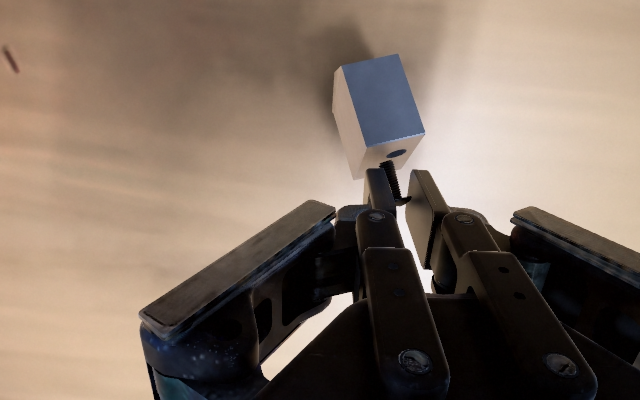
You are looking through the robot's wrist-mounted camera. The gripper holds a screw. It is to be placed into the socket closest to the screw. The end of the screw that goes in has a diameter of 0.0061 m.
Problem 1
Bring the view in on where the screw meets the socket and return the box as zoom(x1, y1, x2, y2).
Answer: zoom(340, 120, 450, 230)
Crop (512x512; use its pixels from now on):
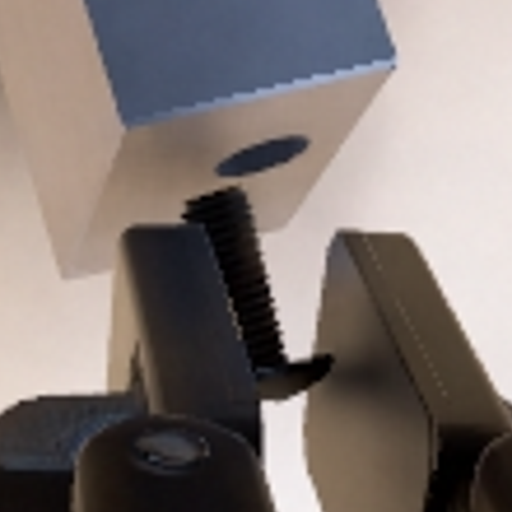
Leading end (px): [211, 191]
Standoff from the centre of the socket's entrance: 3.1 mm
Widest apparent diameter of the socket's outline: 100 px
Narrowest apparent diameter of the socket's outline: 28 px

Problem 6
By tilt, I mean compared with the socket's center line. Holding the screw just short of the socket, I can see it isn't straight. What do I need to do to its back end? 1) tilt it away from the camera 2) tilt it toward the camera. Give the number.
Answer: 2

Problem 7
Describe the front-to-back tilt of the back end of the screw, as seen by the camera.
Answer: Leaning away from the camera
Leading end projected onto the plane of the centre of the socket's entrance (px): [200, 158]

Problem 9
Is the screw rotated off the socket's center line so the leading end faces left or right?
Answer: Right

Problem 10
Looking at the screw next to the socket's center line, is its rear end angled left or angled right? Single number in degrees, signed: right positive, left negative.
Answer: -4
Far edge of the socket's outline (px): [266, 170]

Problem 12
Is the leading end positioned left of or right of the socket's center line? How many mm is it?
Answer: Left, 5.0 mm

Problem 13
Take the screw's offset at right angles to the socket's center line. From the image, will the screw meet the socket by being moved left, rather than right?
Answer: No
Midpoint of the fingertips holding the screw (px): [251, 332]
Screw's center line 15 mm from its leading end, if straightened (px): [264, 358]
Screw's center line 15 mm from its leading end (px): [252, 364]
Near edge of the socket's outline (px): [258, 143]

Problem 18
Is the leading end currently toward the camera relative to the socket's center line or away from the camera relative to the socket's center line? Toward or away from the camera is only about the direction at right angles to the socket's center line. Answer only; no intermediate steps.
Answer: Toward
